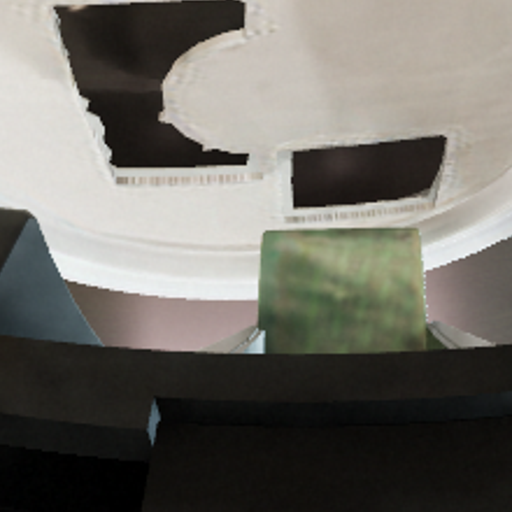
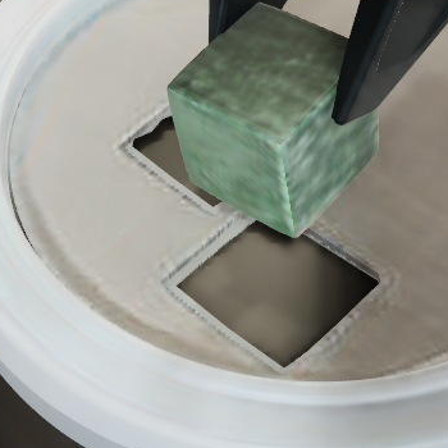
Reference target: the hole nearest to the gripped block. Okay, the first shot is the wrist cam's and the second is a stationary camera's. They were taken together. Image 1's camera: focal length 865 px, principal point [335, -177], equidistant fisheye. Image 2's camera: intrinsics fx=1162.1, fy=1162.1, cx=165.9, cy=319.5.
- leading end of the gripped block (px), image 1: [342, 251]
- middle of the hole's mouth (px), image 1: [363, 183]
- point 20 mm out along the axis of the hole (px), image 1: [375, 261]
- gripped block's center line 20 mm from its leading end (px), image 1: [344, 346]
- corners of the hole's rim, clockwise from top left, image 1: [276, 151], [450, 133], [437, 208], [285, 224]
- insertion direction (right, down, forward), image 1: [-0.11, -0.59, 0.80]
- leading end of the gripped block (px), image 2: [284, 167]
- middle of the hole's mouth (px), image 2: [271, 281]
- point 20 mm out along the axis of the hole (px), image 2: [273, 224]
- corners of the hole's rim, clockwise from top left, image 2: [157, 284], [259, 194], [385, 277], [284, 377]
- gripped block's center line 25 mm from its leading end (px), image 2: [270, 83]
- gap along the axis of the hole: 22.2 mm
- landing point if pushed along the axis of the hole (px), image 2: [281, 233]
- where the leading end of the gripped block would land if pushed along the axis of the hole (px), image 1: [331, 160]

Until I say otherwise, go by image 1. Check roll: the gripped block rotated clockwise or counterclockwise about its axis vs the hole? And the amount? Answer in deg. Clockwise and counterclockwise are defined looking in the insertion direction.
counterclockwise, 2°

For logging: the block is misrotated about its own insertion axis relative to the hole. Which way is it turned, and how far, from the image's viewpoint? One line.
counterclockwise 2 degrees

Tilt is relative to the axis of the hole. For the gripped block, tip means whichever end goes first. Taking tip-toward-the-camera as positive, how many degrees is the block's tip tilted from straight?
5 degrees

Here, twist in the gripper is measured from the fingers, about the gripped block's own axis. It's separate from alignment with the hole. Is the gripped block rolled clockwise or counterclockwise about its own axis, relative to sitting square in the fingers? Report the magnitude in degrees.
counterclockwise, 1°

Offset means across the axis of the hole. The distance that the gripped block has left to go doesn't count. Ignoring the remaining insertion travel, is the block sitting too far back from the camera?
No.

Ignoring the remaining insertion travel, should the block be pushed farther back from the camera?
Yes.

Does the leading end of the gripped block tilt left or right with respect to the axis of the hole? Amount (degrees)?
right, 6°

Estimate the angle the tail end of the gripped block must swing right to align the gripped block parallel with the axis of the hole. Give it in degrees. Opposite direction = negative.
6
